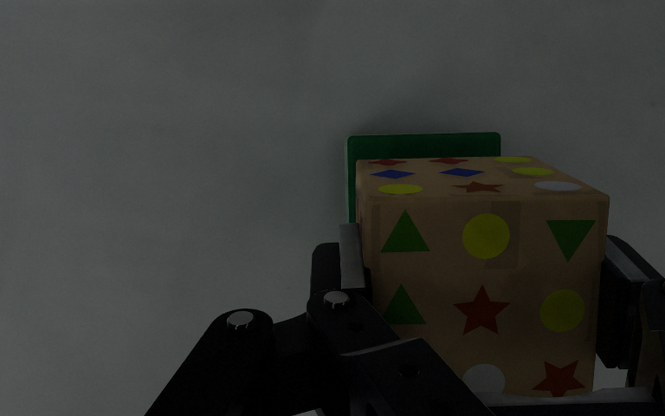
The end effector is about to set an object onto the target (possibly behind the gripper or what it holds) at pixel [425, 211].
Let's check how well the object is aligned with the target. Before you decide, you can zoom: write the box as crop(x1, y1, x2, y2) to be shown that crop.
crop(260, 60, 580, 380)
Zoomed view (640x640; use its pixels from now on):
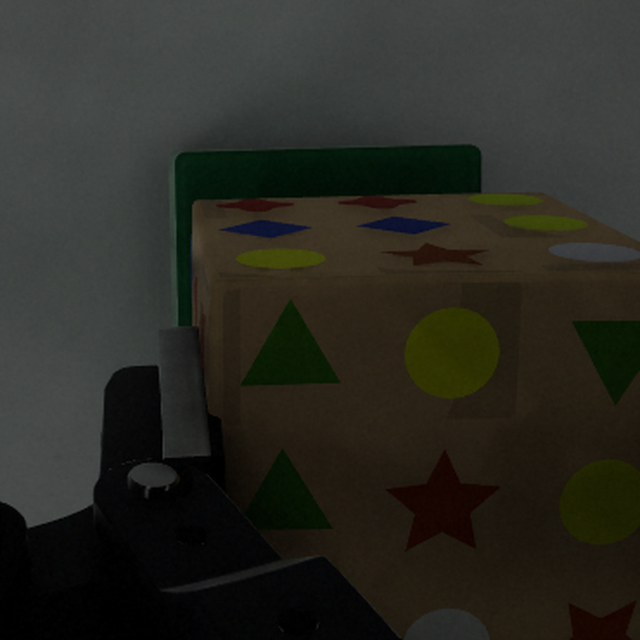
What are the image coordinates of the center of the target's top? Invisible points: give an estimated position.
(330, 302)
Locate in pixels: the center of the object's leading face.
(362, 364)
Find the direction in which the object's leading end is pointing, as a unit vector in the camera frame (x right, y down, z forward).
[0.00, -0.24, 0.97]
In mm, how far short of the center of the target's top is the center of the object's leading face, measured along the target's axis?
Can't tell exactly when looking along the axis: roughly 5 to 26 mm. A look from the side would settle it.
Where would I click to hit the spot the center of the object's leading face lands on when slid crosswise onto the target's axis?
(340, 310)
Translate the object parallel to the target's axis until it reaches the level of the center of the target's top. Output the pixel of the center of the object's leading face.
(352, 354)
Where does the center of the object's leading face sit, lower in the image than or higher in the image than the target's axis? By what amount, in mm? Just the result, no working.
Lower, 8.5 mm
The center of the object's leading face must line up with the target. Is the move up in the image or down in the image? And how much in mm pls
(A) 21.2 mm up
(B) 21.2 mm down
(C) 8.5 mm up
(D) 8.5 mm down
C
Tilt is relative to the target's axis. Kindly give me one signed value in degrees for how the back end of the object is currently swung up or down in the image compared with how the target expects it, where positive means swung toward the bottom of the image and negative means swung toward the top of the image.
+7.0°
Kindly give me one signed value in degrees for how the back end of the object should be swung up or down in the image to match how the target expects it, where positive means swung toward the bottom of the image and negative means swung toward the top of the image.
-7.0°
